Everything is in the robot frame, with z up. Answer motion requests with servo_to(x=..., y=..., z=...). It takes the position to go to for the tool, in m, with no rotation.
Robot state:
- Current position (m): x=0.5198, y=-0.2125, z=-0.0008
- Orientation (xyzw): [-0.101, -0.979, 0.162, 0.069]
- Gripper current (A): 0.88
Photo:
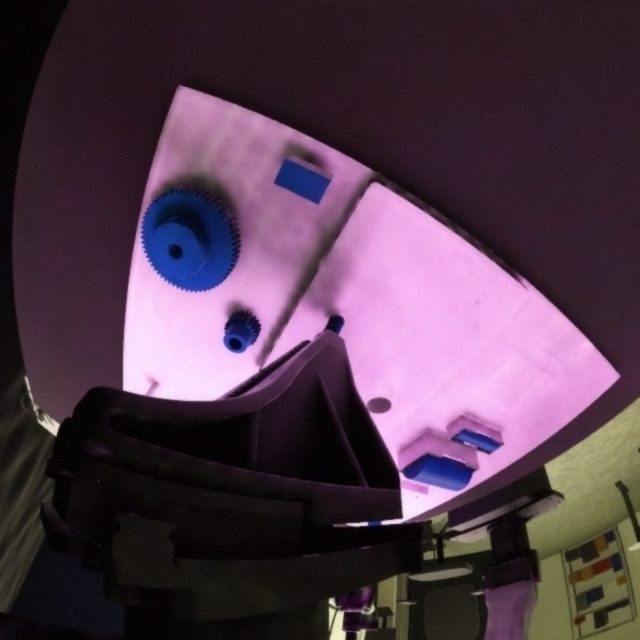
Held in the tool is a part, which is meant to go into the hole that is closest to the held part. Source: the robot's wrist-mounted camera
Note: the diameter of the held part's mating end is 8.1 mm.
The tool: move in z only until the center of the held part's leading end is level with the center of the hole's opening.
servo_to(x=0.5198, y=-0.2125, z=-0.0017)

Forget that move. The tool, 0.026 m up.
servo_to(x=0.5198, y=-0.2125, z=0.0252)
